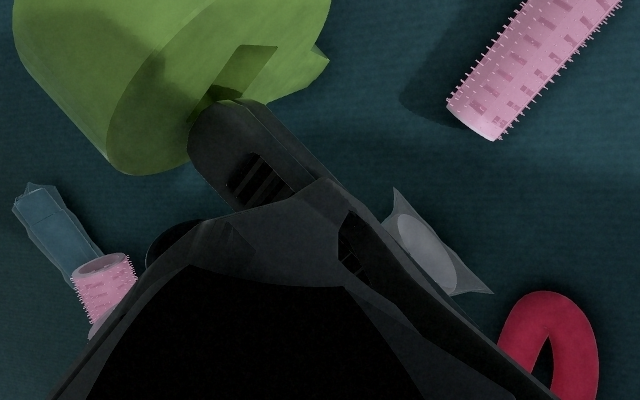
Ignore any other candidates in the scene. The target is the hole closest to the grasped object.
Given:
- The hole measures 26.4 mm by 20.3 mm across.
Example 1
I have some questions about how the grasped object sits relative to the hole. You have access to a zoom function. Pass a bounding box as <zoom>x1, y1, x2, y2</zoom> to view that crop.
<zoom>110, 0, 480, 370</zoom>
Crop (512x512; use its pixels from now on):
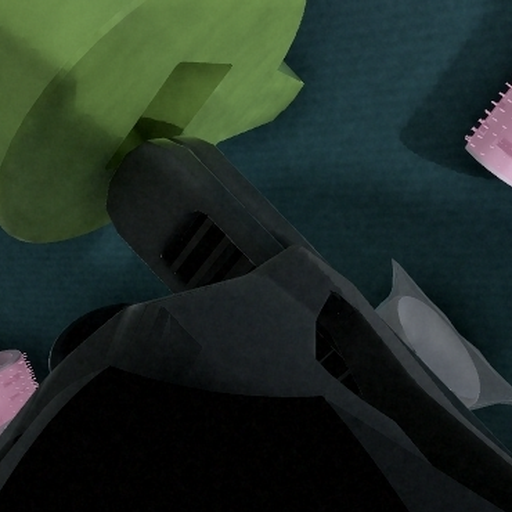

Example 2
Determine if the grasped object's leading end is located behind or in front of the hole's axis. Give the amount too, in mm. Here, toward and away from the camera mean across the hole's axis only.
In front, 1 mm

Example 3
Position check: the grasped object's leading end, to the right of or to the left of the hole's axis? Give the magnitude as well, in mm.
Left, 10 mm

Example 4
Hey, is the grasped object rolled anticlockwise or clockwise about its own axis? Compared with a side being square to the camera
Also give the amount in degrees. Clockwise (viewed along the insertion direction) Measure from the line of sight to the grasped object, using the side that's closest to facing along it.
Anticlockwise, 34.0 deg

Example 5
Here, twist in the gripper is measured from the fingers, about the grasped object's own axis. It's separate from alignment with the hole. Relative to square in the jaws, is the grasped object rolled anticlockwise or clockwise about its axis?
Anticlockwise

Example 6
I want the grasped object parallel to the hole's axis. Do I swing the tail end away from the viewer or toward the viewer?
Away

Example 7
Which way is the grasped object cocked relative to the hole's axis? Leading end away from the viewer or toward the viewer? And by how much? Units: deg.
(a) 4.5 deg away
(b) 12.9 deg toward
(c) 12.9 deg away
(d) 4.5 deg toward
a

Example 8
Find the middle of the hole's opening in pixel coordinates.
(169, 116)

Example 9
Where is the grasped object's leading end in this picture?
(141, 162)

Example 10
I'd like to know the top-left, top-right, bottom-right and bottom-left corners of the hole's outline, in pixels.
(179, 61), (234, 64), (162, 157), (102, 170)

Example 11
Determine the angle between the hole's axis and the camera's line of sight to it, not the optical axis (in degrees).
69.3 deg

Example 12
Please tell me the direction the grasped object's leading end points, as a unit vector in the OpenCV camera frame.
[-0.69, -0.72, 0.10]

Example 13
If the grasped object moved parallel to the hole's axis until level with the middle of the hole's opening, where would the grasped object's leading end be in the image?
(130, 150)
